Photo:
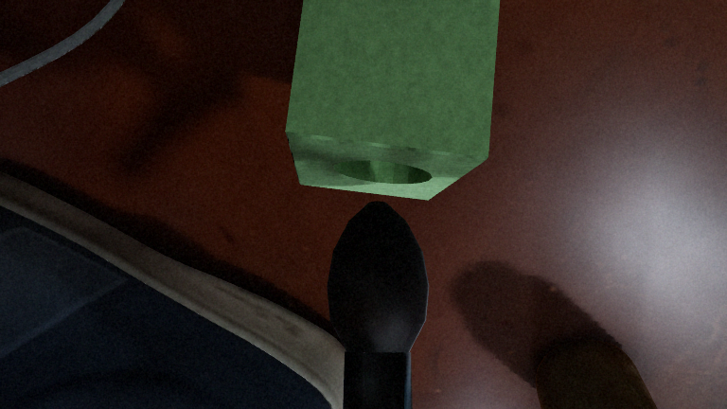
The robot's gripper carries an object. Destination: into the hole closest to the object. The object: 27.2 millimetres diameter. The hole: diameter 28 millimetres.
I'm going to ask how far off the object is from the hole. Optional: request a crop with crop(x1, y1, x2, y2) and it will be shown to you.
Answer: crop(130, 39, 500, 409)
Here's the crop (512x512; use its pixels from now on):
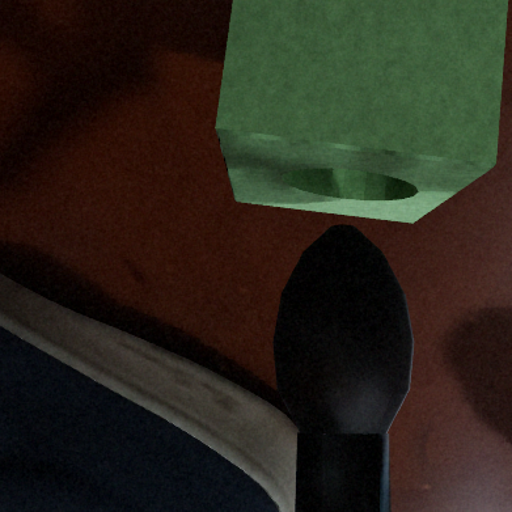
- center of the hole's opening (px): [349, 185]
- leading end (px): [342, 228]
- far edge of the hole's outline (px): [348, 199]
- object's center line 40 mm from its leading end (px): [342, 435]
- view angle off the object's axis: 74°
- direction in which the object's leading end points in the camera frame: [0.01, -0.96, 0.28]
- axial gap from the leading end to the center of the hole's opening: 8.8 mm
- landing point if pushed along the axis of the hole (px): [347, 185]
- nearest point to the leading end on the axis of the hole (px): [345, 228]

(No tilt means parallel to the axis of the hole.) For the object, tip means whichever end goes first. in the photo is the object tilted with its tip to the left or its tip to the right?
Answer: left

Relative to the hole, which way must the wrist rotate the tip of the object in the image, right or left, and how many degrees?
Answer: Right, 6 degrees

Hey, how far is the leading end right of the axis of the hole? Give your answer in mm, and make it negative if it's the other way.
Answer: -0.4

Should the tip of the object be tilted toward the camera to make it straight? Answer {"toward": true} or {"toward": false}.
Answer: {"toward": true}

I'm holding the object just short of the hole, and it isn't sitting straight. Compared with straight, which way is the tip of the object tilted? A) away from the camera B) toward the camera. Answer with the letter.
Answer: A
